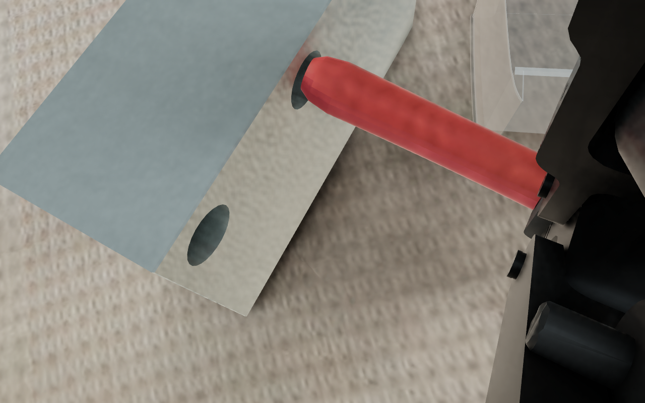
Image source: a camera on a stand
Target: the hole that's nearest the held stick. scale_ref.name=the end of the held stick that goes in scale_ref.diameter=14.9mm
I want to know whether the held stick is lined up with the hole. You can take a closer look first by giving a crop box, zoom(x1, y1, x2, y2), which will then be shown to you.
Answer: zoom(230, 0, 500, 270)
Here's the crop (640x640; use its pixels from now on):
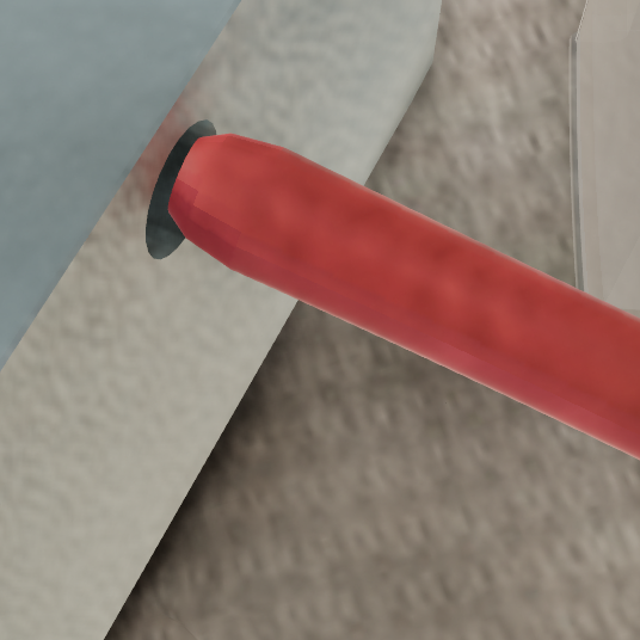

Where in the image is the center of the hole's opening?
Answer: (182, 191)

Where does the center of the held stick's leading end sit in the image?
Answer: (184, 174)

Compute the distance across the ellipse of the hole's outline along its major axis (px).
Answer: 149 px

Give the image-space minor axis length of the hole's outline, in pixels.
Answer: 52 px

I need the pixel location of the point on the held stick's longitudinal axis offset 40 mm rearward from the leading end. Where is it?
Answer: (498, 328)

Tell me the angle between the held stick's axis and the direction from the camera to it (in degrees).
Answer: 80 degrees

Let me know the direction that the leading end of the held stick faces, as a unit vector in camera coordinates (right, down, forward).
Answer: [-0.89, -0.45, 0.03]

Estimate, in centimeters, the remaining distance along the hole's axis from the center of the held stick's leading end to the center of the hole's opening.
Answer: 0.2 cm

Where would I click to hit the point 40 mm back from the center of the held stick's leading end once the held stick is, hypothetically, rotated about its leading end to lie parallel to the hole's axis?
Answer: (511, 309)

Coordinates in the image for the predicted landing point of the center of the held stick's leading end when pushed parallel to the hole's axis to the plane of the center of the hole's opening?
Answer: (170, 168)

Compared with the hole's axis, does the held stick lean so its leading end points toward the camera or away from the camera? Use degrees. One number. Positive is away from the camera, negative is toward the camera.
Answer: -11

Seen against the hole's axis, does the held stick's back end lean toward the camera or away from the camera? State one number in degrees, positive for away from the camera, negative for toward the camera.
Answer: 11

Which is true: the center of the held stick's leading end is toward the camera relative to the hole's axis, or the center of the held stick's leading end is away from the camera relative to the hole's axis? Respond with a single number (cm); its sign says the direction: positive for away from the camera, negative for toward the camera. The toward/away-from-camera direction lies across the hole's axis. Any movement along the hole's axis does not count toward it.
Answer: -0.6

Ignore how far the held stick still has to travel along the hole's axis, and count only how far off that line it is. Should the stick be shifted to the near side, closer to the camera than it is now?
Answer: No

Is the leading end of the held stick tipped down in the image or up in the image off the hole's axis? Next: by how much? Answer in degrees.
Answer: Up, 3 degrees
